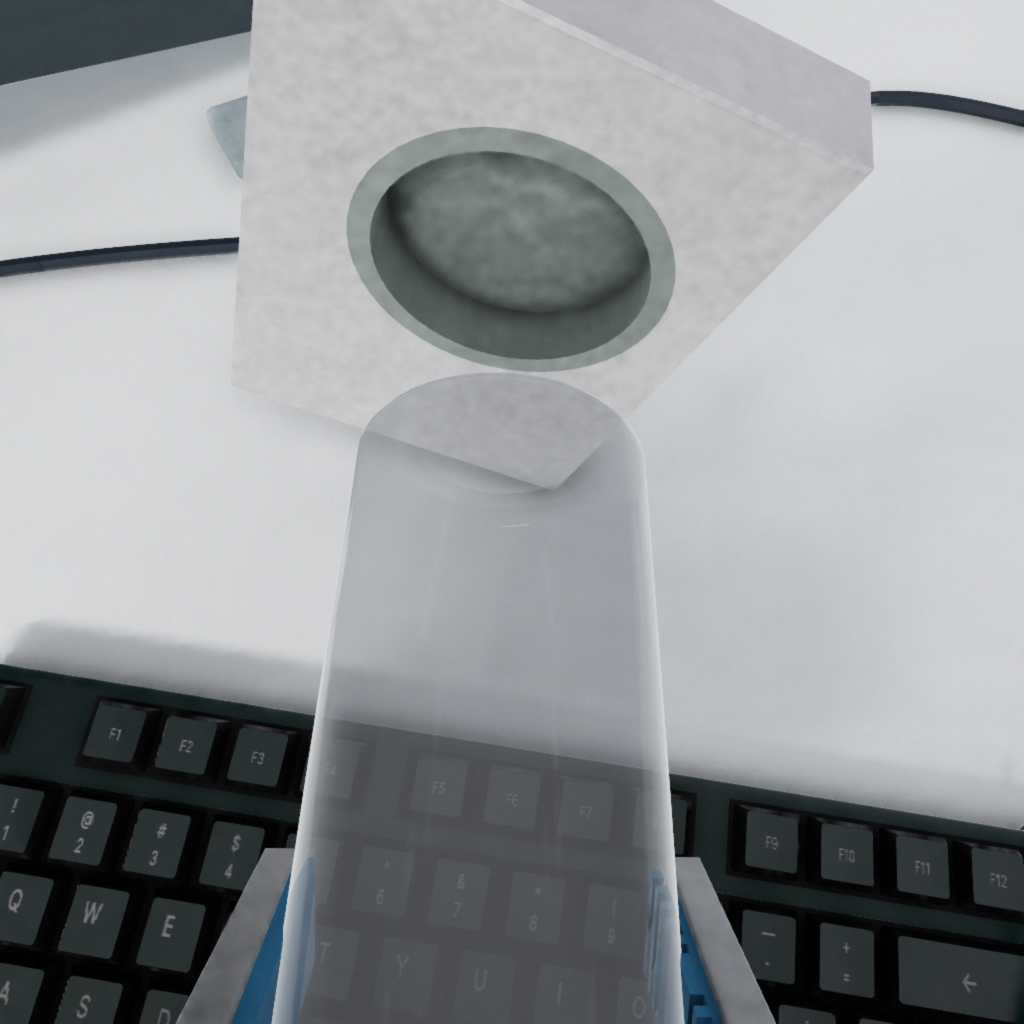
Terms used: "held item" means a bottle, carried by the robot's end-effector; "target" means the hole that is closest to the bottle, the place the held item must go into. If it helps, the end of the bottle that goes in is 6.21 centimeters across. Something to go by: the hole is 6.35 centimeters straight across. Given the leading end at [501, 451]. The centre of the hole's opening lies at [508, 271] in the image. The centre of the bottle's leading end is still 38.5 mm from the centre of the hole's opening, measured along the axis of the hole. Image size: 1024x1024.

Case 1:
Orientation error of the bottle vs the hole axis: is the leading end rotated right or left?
left
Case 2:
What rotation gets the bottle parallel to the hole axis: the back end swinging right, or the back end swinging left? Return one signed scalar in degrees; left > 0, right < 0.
8
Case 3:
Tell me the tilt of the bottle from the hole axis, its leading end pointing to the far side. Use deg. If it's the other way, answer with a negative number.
5
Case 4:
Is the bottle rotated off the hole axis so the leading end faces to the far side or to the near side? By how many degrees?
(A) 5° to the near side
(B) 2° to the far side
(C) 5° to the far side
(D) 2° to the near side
C
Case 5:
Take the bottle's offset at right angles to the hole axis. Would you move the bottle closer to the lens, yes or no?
Yes
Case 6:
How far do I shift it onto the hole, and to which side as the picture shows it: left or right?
7 mm to the left
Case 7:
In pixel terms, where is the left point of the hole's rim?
[369, 239]
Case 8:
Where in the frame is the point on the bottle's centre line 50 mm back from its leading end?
[492, 671]
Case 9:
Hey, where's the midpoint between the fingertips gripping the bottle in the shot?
[481, 912]
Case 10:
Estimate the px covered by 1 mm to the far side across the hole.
3.1
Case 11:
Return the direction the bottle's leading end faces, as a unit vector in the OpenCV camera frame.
[0.03, -0.87, 0.49]
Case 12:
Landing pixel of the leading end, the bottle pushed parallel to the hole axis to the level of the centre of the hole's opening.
[529, 315]
